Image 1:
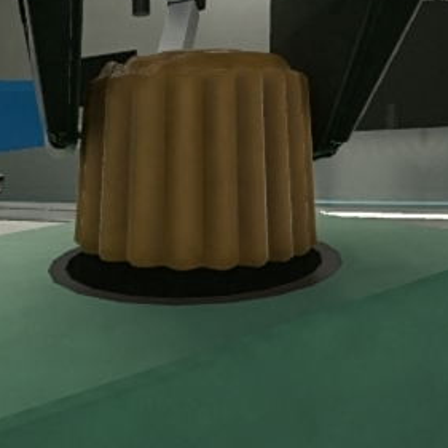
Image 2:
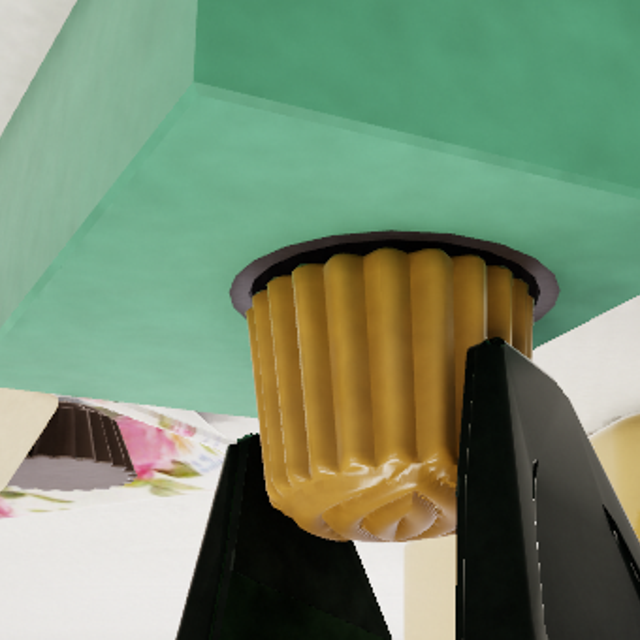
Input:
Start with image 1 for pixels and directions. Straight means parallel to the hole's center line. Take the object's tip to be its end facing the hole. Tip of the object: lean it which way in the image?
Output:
Right

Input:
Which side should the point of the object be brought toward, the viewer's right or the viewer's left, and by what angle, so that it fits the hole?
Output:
The viewer's right, 3°

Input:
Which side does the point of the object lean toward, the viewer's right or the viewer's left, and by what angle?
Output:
The viewer's left, 3°

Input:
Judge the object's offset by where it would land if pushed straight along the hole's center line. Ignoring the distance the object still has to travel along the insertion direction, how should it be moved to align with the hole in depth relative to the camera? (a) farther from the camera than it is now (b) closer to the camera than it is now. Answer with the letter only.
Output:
b
